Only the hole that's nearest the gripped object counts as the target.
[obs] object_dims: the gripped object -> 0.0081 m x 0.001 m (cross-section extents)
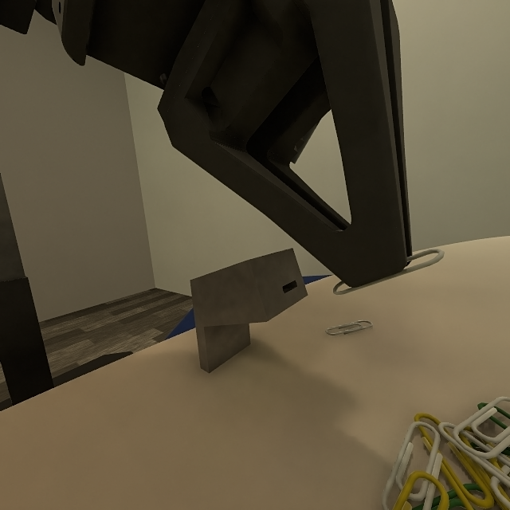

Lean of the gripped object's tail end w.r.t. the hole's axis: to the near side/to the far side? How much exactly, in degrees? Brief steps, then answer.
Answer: Leading end at [333, 290]
20 mm back along its center line: [401, 266]
If it were straight, that would be at [406, 278]
The difference has a component of 0.4 px to the near side
At about 0.79 px/mm, that's 0.4 / 0.79 = 0.5 mm
Its tail end leans asin(0.5 / 20) = 1° that way, so its leading end points to the far side
So: Near side, 1 degree
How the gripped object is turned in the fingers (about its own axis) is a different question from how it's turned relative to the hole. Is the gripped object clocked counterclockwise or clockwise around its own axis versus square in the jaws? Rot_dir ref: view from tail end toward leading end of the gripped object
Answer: Counterclockwise
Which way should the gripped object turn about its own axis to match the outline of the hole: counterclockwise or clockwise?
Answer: Clockwise
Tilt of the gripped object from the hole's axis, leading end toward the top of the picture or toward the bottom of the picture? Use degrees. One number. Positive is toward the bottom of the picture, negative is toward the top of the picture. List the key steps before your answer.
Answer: Leading end at [333, 290]
20 mm back along its center line: [401, 266]
If it were straight, that would be at [406, 278]
The difference has a component of 13.5 px toward the top of the picture
At about 4.01 px/mm, that's 13.5 / 4.01 = 3.4 mm
Its tail end leans asin(3.4 / 20) = 10° that way, so its leading end points toward the bottom of the picture
So: 10
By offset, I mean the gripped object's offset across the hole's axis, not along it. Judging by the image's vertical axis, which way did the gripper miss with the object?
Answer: Down
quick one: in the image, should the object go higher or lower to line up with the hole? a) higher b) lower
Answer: a
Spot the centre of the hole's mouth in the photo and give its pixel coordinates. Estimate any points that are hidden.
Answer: [290, 286]
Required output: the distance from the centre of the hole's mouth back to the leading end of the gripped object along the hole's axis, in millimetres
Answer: 15.8 mm
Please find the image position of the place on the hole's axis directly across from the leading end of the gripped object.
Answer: [330, 278]
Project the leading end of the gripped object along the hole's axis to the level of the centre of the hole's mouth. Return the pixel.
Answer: [291, 296]
